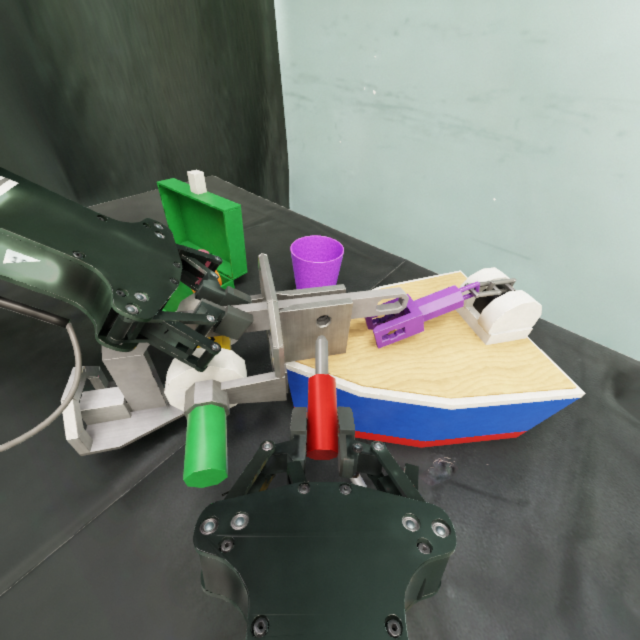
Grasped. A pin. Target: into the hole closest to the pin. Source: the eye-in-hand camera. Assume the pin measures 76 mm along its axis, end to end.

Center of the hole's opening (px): [323, 321]
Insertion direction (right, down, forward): [-0.23, -0.67, 0.71]
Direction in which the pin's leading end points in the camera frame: [0.00, -0.75, 0.66]
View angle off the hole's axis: 45°
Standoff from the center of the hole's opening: 11 mm
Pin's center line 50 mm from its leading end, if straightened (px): [342, 400]
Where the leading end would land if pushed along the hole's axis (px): [317, 325]

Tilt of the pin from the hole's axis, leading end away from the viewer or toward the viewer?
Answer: Toward

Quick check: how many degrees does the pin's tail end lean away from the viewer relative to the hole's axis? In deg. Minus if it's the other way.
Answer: 2

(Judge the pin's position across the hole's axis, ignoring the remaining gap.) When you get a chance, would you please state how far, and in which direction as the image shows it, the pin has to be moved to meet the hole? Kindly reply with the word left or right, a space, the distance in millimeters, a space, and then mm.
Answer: right 5 mm

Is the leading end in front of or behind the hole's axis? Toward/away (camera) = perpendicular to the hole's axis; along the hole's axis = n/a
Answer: Behind
